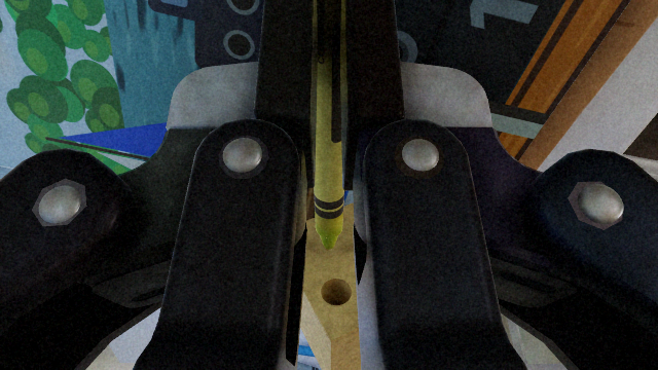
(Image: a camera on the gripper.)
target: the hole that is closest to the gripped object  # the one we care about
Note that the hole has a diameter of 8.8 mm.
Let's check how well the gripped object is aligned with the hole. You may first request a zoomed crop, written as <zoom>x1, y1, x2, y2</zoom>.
<zoom>240, 150, 420, 330</zoom>
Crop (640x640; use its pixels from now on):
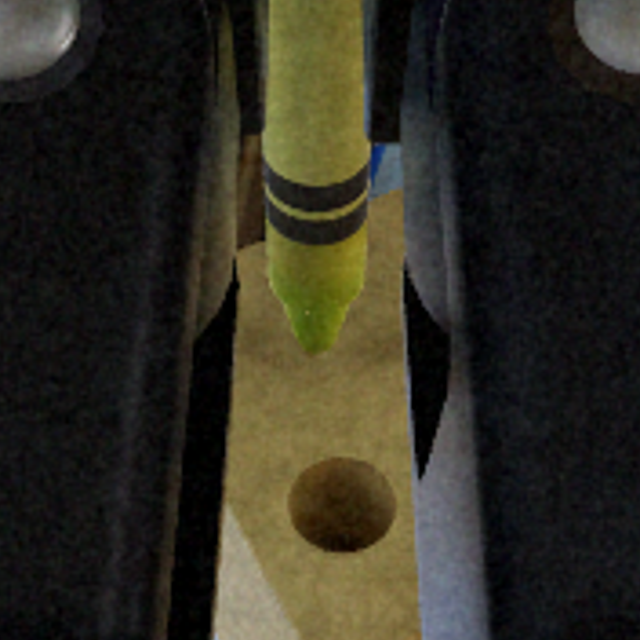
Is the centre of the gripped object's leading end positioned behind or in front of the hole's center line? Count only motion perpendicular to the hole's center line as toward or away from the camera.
behind
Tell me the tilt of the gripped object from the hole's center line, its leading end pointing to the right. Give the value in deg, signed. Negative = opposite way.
0.0
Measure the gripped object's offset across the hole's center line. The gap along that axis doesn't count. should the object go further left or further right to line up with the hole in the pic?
further right
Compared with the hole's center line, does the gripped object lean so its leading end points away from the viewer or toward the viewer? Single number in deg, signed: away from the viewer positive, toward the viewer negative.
0.5
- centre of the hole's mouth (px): [342, 504]
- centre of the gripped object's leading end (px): [316, 344]
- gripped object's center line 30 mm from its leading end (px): [317, 88]
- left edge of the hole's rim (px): [287, 503]
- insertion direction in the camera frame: [0.00, 0.72, 0.70]
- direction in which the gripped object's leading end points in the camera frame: [0.00, 0.71, 0.70]
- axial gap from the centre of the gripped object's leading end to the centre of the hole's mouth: 2.3 mm
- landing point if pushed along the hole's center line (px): [316, 361]
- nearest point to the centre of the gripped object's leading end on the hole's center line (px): [342, 487]
